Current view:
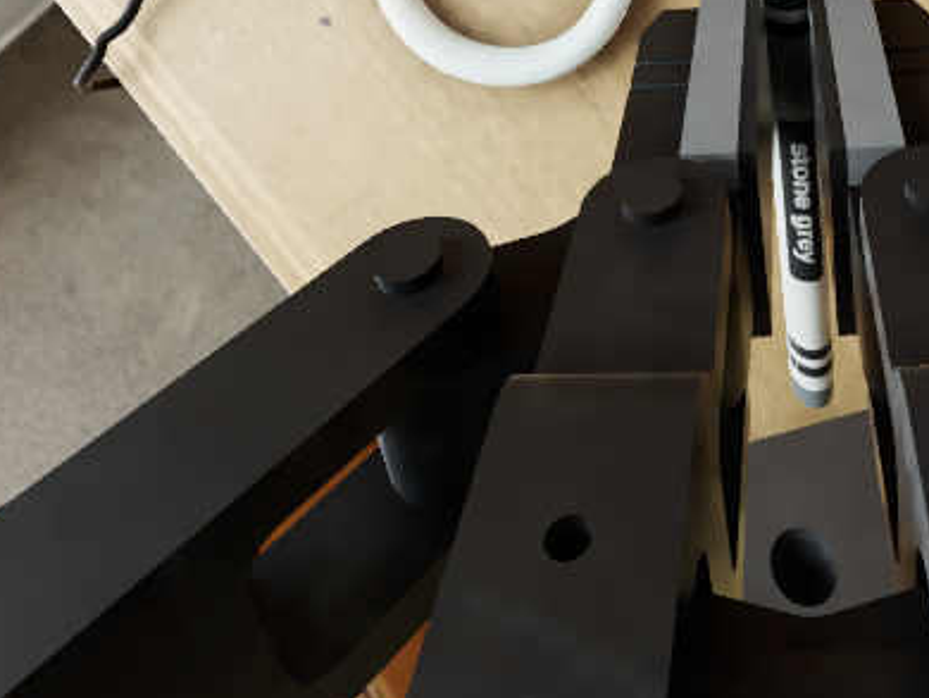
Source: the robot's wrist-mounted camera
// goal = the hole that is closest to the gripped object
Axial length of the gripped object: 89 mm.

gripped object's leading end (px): [813, 388]
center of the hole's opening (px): [803, 565]
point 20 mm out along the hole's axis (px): [795, 468]
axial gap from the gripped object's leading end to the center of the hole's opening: 25 mm
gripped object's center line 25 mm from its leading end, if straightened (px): [803, 254]
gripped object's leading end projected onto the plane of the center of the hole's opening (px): [821, 506]
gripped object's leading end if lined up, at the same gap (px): [793, 444]

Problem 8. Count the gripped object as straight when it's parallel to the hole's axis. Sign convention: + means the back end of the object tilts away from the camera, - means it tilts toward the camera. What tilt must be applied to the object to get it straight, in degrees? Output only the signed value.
+6

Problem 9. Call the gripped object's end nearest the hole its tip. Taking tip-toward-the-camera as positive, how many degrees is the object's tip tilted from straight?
-6 degrees

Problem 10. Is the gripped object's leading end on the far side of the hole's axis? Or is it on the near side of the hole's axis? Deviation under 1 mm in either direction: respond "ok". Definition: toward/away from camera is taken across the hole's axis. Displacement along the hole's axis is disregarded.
far side

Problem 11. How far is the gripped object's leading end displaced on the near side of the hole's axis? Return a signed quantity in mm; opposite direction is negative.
-9
